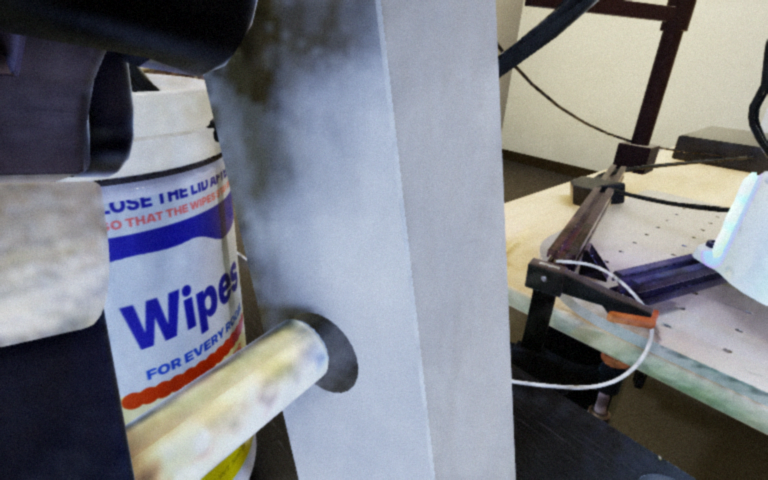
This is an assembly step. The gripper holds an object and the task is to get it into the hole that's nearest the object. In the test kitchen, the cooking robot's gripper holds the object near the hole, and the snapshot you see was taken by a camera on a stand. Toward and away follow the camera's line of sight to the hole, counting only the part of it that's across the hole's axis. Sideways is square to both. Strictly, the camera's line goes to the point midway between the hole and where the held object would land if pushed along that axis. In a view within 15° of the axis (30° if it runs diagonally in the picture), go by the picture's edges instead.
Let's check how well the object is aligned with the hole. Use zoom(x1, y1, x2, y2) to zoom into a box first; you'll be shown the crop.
zoom(90, 160, 410, 480)
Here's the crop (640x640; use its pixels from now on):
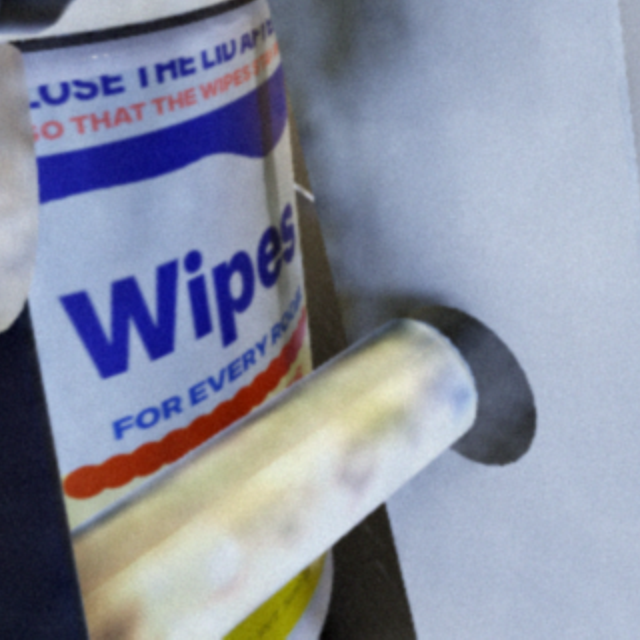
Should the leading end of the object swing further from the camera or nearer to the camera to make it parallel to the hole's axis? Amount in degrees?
7° further
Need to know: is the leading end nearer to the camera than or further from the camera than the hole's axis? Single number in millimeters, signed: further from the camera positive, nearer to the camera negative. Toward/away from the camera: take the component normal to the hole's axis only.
-2.8
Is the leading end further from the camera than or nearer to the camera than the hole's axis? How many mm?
2.8 mm nearer
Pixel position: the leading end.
(436, 369)
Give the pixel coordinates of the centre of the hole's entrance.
(462, 386)
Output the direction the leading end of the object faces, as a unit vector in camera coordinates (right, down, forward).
[0.60, -0.37, 0.71]
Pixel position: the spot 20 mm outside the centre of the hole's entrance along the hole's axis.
(280, 537)
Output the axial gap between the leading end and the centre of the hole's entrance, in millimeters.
3.2
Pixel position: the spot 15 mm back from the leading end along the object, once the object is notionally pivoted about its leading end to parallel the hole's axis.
(293, 479)
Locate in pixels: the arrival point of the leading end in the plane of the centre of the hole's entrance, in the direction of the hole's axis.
(460, 350)
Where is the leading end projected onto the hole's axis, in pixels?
(438, 406)
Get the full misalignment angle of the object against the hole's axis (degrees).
7
